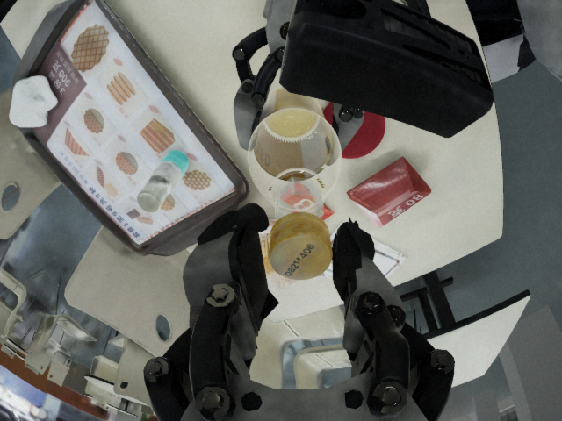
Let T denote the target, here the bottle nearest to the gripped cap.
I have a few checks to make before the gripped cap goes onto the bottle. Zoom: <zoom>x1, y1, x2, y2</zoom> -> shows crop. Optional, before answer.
<zoom>250, 170, 350, 270</zoom>
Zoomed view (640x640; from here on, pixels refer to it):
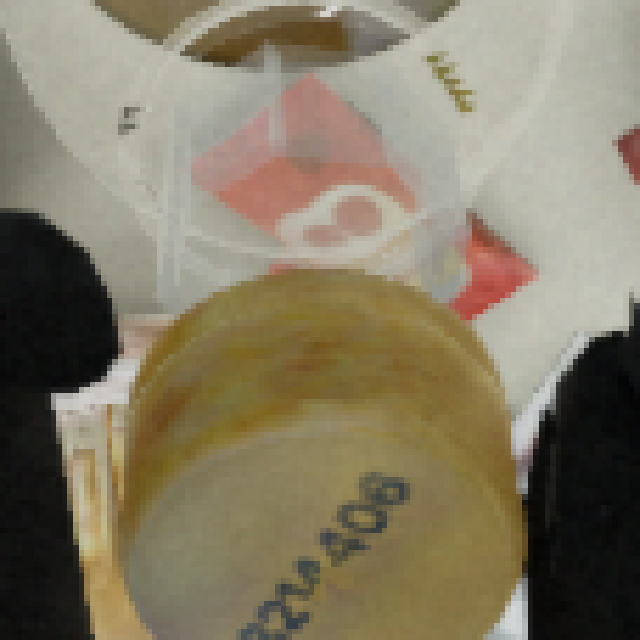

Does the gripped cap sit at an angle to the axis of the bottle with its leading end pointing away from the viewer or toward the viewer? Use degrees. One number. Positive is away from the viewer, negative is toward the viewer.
3.4

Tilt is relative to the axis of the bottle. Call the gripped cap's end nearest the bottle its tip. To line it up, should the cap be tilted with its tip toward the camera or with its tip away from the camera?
Tilt it 3.4° with its tip toward the camera.
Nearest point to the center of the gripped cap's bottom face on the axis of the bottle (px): (314, 302)
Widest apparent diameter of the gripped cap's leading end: 378 px
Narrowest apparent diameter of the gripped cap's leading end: 292 px

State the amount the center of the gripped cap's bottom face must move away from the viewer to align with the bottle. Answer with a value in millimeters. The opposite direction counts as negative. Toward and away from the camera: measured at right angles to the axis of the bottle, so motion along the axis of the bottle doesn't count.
-12

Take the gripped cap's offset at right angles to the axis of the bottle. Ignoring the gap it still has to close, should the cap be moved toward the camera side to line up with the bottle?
Yes
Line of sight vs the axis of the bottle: 37.6°
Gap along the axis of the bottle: 4 mm
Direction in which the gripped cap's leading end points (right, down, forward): [0.02, -0.56, 0.83]
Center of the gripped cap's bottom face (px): (316, 421)
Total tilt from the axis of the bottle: 3.4°
